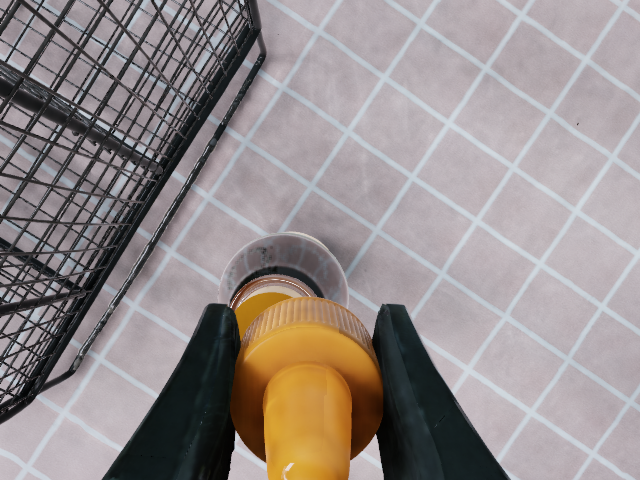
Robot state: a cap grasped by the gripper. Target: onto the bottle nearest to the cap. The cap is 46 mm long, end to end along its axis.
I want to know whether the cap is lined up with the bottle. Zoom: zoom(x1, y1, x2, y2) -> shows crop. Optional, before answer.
zoom(180, 170, 490, 480)
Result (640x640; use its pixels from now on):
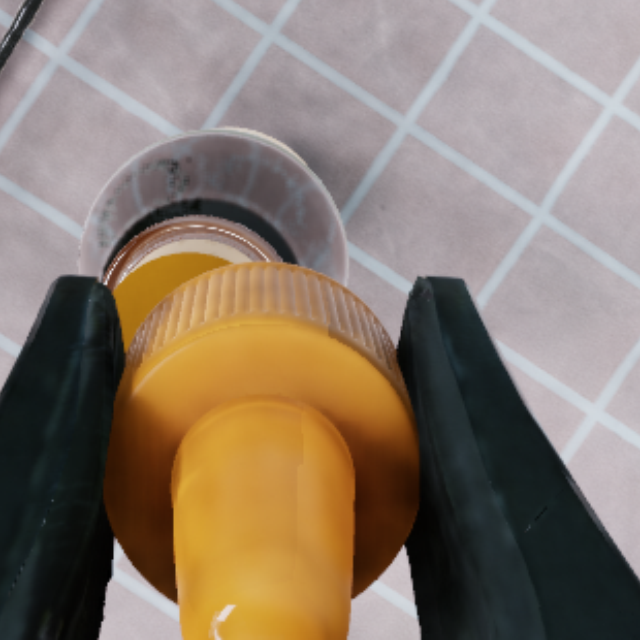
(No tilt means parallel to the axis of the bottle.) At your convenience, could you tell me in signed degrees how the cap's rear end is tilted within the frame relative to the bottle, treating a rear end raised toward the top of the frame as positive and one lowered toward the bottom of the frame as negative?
-4°
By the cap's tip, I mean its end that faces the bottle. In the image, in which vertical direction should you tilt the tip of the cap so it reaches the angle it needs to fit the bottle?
Down
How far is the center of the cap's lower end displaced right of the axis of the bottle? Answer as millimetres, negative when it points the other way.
+10.2
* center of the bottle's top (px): (188, 344)
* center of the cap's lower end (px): (262, 400)
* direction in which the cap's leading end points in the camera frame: [-0.03, -0.11, 0.99]
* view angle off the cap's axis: 21°
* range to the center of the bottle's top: 13.8 cm
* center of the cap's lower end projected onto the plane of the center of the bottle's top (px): (262, 344)
